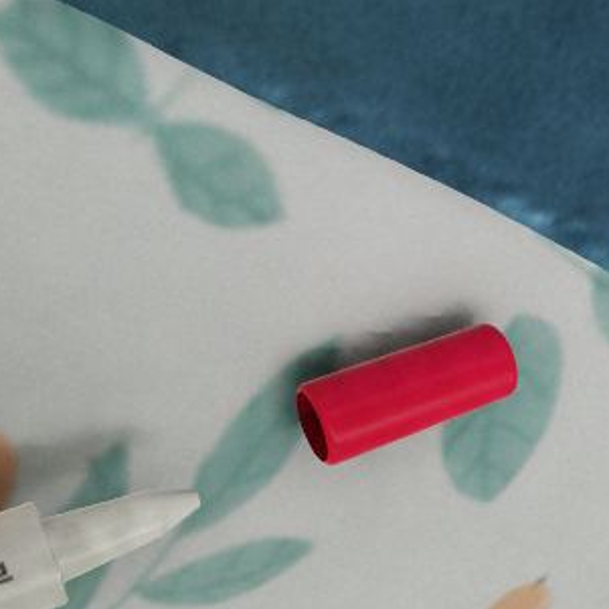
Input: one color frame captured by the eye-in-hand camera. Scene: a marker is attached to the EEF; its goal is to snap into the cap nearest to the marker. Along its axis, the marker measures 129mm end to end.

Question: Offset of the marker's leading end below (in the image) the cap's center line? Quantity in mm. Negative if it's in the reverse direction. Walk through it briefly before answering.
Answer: Leading end at (197, 496), cap at (311, 426)
Gap along the axis ≈ 24.5 mm
Pushed straight in, it lands at (330, 447)
Its miss has a component of 26.1 px down in the image
Scale that way ≈ 5.74 px/mm
Offset = 26.1 / 5.74 = 4.5 mm
Answer: +4.5
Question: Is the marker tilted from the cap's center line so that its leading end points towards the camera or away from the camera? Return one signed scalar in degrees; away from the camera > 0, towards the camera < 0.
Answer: +3
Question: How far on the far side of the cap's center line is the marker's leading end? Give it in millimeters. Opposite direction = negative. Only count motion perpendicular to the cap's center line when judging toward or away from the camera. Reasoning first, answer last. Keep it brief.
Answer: Leading end at (197, 496), cap at (311, 426)
Gap along the axis ≈ 24.5 mm
Pushed straight in, it lands at (330, 447)
Its miss has a component of 10.2 px towards the camera
Scale that way ≈ 1.49 px/mm
Offset = 10.2 / 1.49 = 6.8 mm
Answer: -6.8
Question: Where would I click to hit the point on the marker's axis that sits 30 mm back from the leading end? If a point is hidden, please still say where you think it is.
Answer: (26, 560)
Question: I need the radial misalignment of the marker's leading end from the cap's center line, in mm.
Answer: 8.2 mm
